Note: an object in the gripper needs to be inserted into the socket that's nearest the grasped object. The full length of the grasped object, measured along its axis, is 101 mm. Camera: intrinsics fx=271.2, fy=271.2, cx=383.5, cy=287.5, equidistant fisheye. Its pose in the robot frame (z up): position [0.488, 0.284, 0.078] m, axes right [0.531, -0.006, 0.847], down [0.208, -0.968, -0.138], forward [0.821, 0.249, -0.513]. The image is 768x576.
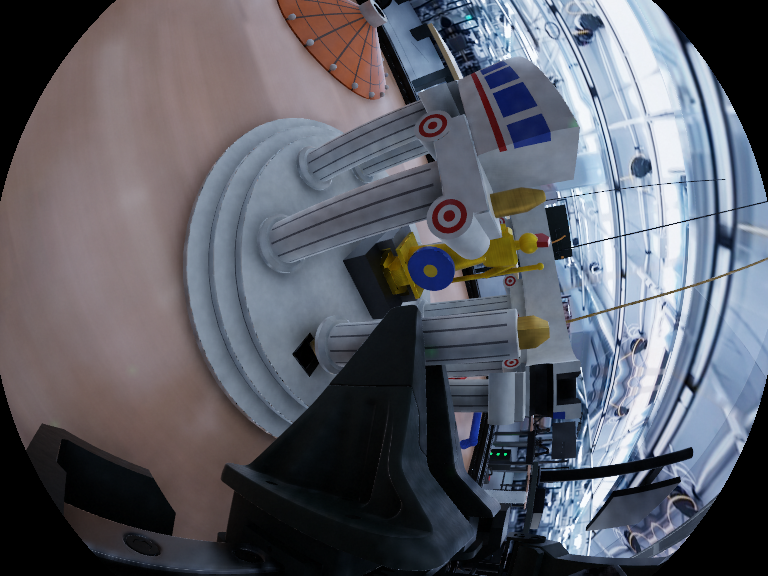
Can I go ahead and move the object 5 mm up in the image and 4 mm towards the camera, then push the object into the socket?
No. That move goes the wrong way. Roll the object 8.5° counterclockwise, as seen from its tail end. Move the object 5 mm down in the image and 4 mm towards the camera. Then push it straight in.
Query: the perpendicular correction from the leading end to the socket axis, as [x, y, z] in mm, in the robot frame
[-4.0, -4.7, 0.0]
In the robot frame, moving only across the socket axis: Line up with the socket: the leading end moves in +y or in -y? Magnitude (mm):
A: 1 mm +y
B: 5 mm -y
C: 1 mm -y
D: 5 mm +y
B
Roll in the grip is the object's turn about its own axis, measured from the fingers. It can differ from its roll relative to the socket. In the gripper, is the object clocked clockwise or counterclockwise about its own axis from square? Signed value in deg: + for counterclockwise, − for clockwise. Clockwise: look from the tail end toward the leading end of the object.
-29.3
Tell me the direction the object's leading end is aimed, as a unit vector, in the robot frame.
[0.00, -0.01, -1.00]
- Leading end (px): (316, 345)
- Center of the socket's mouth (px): (309, 354)
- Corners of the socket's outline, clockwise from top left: (310, 333), (324, 355), (309, 375), (293, 354)
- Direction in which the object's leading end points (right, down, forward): [-0.84, 0.14, 0.52]
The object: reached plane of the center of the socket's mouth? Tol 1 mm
Yes
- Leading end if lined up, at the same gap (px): (310, 354)
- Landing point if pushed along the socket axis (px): (315, 345)
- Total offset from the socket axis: 6 mm
